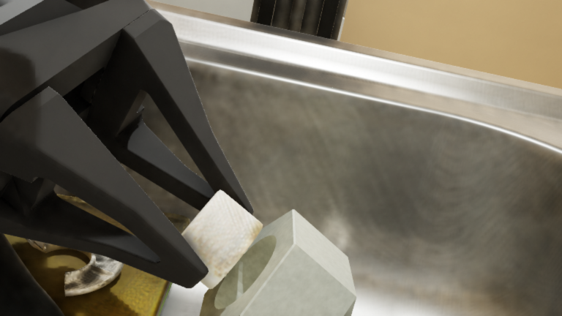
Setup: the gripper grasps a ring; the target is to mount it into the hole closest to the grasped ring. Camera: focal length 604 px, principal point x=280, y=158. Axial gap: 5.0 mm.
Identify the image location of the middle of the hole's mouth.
x=245, y=271
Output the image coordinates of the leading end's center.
x=237, y=256
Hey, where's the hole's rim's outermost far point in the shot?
x=235, y=263
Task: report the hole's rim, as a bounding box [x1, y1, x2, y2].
[214, 235, 276, 309]
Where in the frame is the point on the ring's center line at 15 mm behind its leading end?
x=204, y=230
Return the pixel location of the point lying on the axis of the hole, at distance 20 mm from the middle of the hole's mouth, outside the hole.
x=202, y=235
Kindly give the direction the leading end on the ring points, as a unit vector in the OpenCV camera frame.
[0.77, 0.64, 0.03]
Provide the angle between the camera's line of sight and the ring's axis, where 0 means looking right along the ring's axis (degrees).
86
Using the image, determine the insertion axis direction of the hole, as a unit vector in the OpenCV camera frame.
[0.72, 0.66, 0.21]
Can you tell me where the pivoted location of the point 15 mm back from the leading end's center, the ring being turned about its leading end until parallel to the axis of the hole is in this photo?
x=205, y=230
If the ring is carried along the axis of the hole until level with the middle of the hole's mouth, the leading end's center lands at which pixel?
x=247, y=265
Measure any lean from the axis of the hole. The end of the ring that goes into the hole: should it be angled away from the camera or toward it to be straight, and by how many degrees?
Away from the camera, 11°
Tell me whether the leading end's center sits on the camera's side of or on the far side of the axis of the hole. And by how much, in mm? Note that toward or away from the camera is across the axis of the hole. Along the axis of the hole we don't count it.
1.8 mm to the far side
